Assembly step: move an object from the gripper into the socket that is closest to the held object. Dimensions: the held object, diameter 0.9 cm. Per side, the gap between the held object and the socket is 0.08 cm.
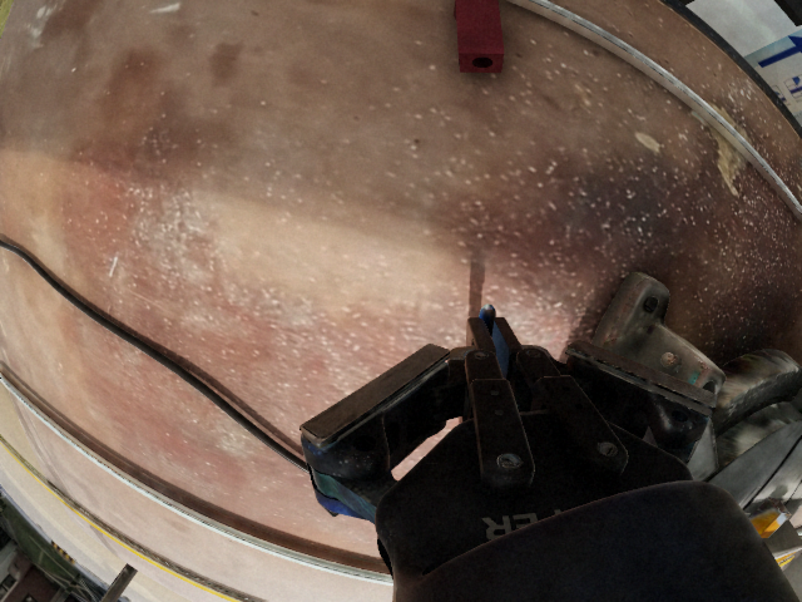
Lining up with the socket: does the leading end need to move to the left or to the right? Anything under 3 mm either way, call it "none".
none
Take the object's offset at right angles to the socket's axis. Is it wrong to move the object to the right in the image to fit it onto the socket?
Yes
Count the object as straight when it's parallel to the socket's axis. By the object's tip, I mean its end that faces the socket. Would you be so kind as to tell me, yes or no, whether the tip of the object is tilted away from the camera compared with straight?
No
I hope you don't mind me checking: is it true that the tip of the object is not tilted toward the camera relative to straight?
No
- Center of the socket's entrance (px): (482, 62)
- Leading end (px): (488, 306)
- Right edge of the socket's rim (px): (492, 62)
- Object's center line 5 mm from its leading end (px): (487, 315)
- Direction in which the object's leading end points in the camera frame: [-0.03, -0.83, -0.56]
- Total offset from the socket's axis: 2.1 mm
